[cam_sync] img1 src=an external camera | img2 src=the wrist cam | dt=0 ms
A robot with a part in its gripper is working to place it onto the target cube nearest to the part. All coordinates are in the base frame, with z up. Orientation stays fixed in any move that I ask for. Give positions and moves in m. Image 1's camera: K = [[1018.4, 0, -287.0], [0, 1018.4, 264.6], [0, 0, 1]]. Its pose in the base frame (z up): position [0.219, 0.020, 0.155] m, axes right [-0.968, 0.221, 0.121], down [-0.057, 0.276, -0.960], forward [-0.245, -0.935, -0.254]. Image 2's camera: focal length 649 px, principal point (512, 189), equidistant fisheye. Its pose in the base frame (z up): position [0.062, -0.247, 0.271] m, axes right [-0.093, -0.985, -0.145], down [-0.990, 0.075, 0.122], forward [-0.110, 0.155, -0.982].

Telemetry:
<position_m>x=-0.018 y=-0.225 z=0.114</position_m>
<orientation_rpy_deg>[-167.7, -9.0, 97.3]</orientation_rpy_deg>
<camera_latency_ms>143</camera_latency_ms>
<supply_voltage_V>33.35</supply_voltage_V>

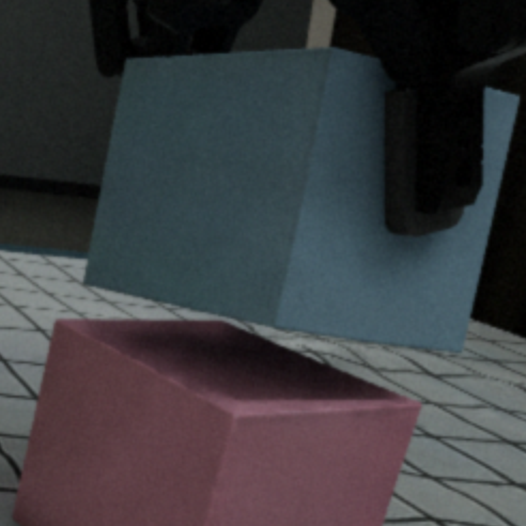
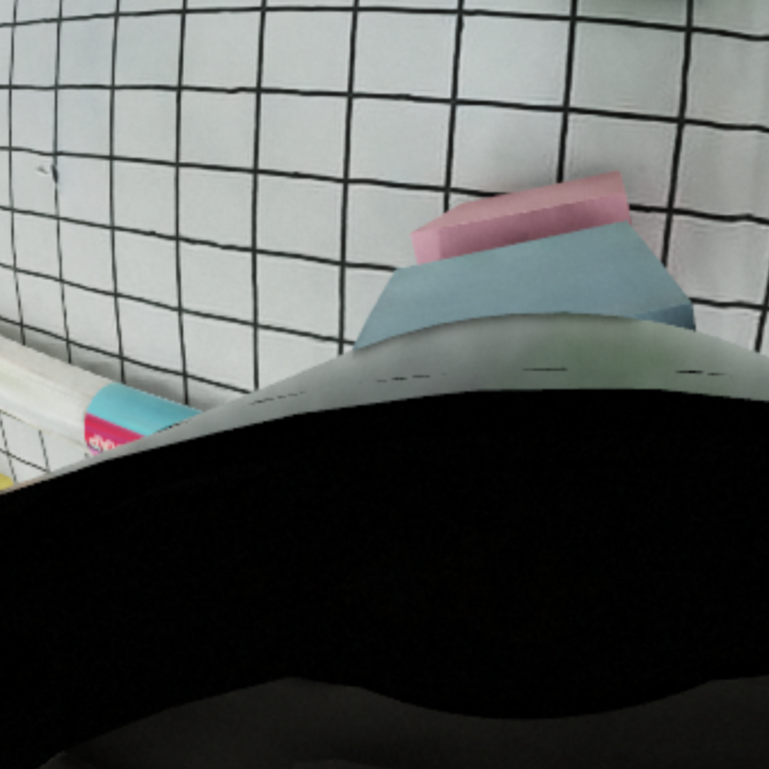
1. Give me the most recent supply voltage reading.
33.35 V
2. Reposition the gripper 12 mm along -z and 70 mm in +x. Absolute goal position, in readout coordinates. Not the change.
x=0.052 y=-0.225 z=0.102
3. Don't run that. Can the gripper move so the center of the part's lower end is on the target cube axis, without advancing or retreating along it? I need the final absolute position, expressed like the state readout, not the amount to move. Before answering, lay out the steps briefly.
Now at x=-0.018 y=-0.225 z=0.114
Move by x=0.007 y=0.000 z=0.000
x: -0.018 + 0.007 = -0.011
y: -0.225 + 0.000 = -0.225
z: 0.114 + 0.000 = 0.114
Final answer: x=-0.011 y=-0.225 z=0.114
